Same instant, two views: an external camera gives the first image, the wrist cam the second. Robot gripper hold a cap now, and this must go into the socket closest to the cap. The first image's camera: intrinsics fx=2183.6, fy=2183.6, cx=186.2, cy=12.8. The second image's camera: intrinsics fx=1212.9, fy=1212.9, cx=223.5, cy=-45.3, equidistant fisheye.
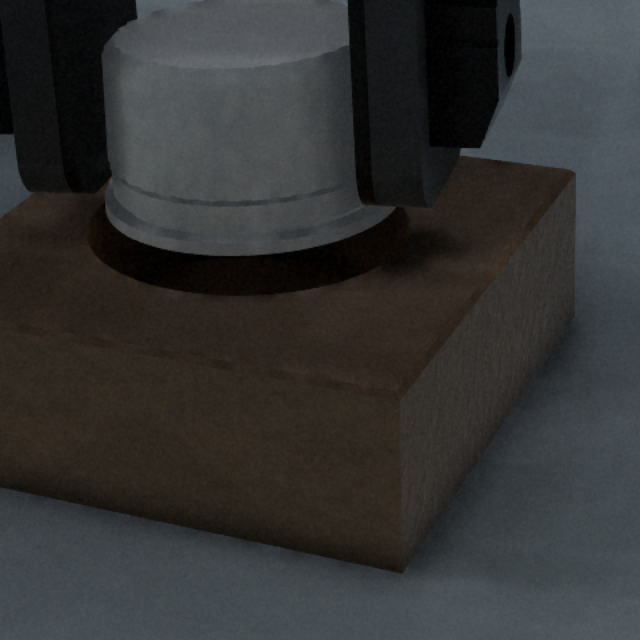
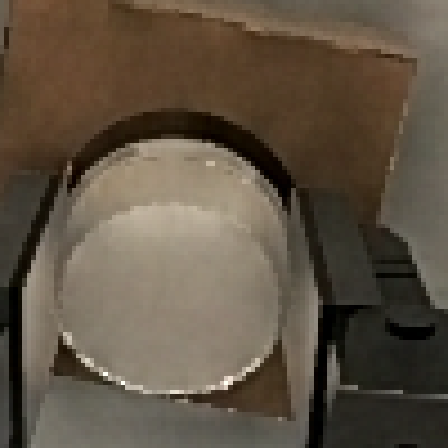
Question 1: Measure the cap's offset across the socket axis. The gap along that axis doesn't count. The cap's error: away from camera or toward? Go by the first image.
Away from the camera.
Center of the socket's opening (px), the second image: [179, 229]
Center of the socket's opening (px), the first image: [247, 225]
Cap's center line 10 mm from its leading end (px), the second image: [173, 277]
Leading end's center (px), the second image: [176, 247]
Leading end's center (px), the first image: [252, 197]
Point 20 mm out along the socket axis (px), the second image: [168, 287]
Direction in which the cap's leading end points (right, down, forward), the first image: [0.08, 0.96, 0.28]
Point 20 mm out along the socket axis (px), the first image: [240, 46]
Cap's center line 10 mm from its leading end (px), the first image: [245, 108]
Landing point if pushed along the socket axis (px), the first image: [253, 219]
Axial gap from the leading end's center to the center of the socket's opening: 2.5 mm
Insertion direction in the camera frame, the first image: [0.04, 0.95, 0.31]
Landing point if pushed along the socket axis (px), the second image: [177, 240]

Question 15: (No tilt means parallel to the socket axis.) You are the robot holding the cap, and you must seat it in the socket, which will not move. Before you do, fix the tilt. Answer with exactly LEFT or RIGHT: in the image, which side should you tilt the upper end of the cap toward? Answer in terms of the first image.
RIGHT

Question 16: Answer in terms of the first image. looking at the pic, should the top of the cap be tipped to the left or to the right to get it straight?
right

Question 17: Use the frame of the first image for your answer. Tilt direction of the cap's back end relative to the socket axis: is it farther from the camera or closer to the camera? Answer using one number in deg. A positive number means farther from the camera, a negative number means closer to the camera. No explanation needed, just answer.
1
